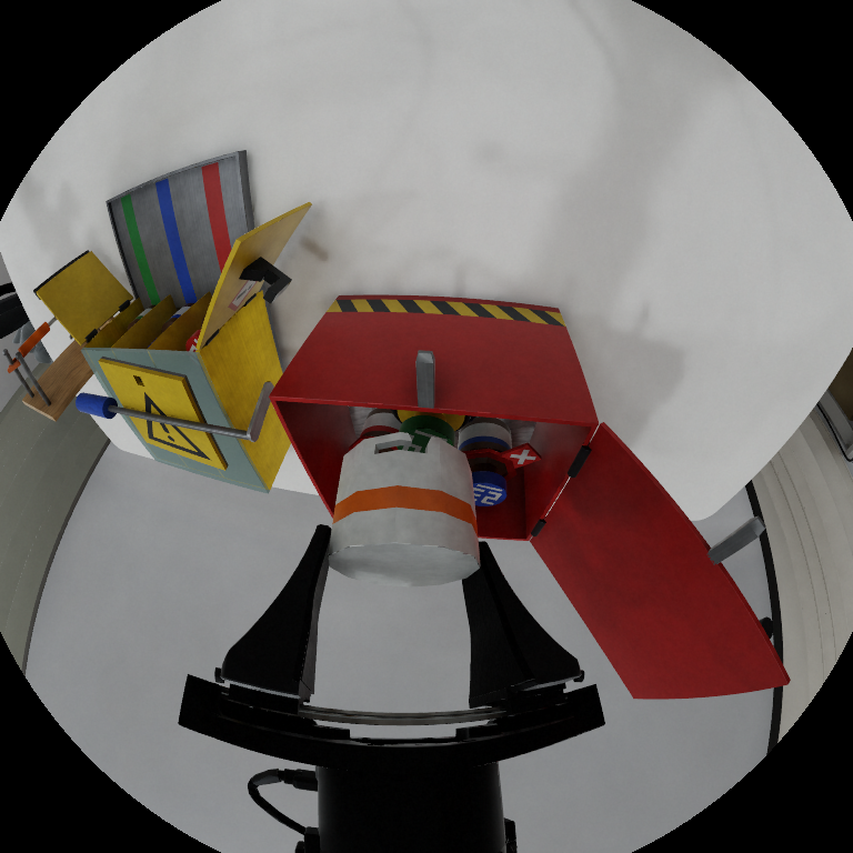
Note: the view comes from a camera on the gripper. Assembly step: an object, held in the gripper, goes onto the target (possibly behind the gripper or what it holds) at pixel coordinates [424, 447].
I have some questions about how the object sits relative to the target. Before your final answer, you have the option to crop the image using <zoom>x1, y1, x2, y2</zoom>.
<zoom>240, 310, 540, 610</zoom>
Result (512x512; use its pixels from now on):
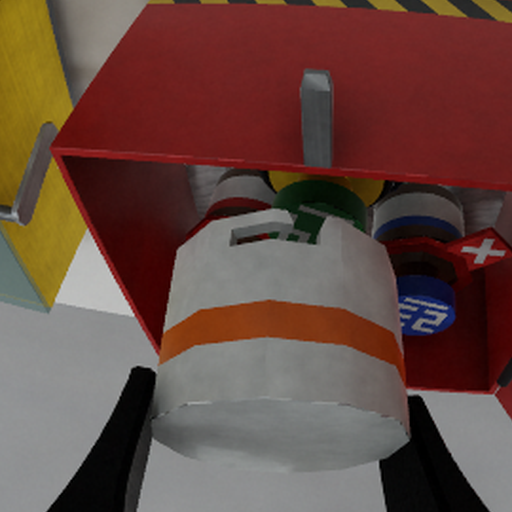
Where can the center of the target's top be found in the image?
(316, 235)
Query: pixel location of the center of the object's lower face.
(284, 280)
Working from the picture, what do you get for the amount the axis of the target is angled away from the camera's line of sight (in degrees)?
52.7°
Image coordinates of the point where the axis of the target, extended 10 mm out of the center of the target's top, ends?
(311, 260)
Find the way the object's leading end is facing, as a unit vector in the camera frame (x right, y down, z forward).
[-0.01, -0.75, 0.66]
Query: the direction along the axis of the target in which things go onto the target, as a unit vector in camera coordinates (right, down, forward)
[0.13, -0.74, 0.66]
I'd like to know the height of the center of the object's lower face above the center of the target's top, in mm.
26.0 mm
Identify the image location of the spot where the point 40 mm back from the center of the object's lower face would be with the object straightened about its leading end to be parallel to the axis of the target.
(258, 411)
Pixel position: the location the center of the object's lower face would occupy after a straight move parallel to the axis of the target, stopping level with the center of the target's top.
(297, 211)
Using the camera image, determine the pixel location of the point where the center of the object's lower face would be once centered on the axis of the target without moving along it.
(304, 303)
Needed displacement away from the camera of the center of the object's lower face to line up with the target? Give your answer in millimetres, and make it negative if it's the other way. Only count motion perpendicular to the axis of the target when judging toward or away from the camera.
+10.6
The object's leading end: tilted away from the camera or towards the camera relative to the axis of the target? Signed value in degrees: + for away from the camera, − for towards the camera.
+1.0
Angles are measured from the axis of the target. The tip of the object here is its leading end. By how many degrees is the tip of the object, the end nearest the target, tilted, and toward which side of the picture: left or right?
7.7° to the left
